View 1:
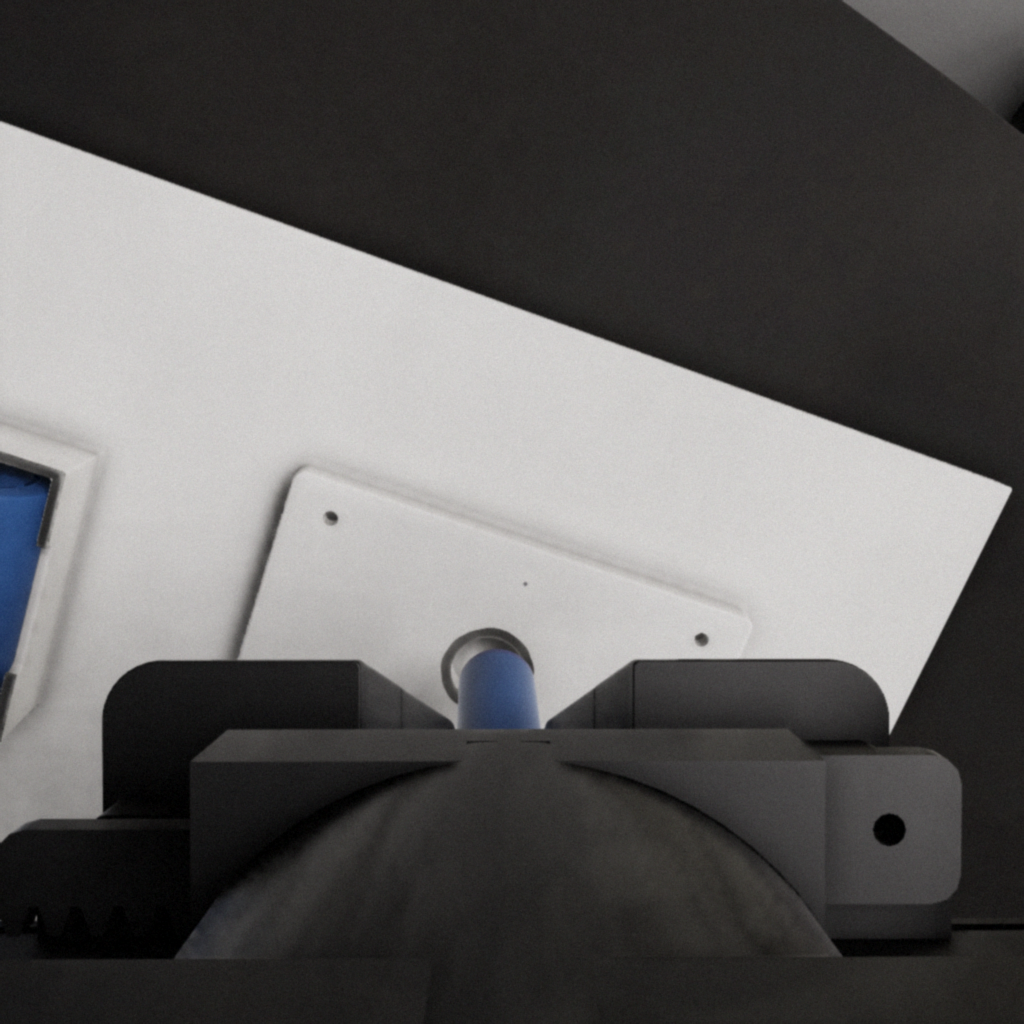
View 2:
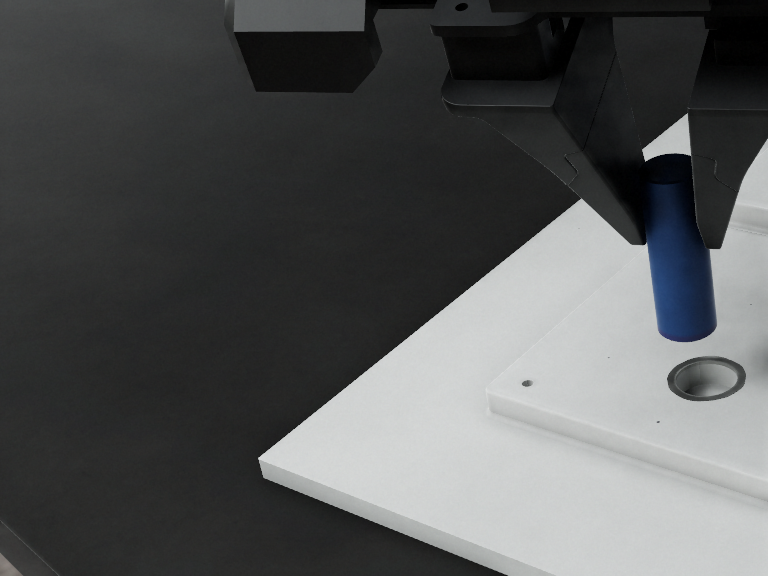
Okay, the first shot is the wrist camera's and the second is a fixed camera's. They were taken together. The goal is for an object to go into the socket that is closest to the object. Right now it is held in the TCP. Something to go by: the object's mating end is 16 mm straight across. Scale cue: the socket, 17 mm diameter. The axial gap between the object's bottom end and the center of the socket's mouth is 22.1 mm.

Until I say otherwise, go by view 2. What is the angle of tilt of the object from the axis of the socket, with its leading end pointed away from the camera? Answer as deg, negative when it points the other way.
1
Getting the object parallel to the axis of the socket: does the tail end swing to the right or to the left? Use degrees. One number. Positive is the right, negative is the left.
0
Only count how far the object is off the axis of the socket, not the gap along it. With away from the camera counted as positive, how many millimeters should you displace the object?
6.7 mm
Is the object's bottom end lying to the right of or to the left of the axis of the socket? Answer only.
left
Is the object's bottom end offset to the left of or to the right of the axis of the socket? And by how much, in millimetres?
left, 3.8 mm
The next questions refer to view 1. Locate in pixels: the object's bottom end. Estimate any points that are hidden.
(496, 683)
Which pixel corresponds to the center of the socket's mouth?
(487, 671)
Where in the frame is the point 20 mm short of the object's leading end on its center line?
(497, 726)
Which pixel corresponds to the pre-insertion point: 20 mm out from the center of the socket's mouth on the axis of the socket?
(487, 710)
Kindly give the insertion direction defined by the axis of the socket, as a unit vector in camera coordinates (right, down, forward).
[-0.03, -0.26, 0.96]
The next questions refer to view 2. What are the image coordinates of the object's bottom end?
(687, 326)
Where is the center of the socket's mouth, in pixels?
(706, 378)
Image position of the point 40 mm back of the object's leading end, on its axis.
(674, 198)
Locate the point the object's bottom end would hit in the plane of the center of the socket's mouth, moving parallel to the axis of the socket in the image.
(694, 393)
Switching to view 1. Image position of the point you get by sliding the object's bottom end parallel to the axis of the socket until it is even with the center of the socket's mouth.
(495, 642)
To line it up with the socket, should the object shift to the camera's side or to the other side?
the other side
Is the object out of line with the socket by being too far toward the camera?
Yes
